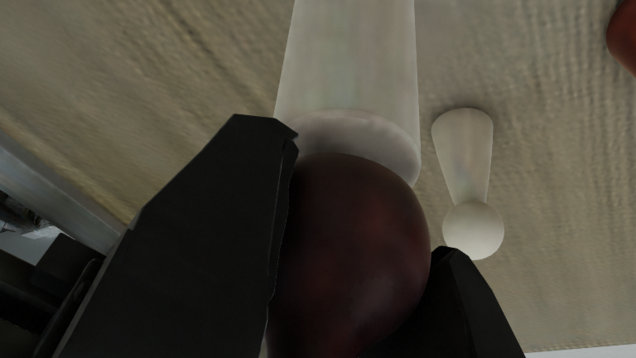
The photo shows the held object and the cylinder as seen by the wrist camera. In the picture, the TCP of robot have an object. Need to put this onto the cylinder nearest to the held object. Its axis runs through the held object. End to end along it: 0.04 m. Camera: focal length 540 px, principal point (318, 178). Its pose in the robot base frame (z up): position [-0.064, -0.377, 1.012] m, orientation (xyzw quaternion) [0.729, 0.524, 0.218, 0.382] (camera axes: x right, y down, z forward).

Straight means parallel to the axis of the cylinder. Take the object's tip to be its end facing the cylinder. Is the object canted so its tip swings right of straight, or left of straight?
Right
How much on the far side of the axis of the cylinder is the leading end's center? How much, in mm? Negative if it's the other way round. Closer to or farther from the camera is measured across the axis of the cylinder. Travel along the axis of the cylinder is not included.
+0.1
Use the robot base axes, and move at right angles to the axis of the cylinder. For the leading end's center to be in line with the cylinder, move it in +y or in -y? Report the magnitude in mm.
-y, 0.4 mm
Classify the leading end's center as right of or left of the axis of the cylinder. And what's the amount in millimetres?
Right, 0.5 mm
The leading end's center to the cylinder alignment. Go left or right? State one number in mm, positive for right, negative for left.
-0.5
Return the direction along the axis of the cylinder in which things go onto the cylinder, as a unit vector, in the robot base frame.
[0.00, 0.00, -1.00]
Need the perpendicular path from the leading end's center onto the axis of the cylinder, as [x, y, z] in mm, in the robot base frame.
[-0.3, -0.4, 0.0]
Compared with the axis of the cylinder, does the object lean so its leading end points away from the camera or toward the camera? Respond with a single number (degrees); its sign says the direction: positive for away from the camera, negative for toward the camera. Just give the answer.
+5
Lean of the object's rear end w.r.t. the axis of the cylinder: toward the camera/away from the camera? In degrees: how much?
Toward, 5°
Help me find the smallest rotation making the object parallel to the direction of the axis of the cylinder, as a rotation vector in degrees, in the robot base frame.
[-5, 7, 0]
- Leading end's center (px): (342, 208)
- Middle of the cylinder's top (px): (342, 171)
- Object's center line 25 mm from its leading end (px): (312, 335)
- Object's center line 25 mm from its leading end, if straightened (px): (334, 344)
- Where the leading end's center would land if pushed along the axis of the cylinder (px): (345, 172)
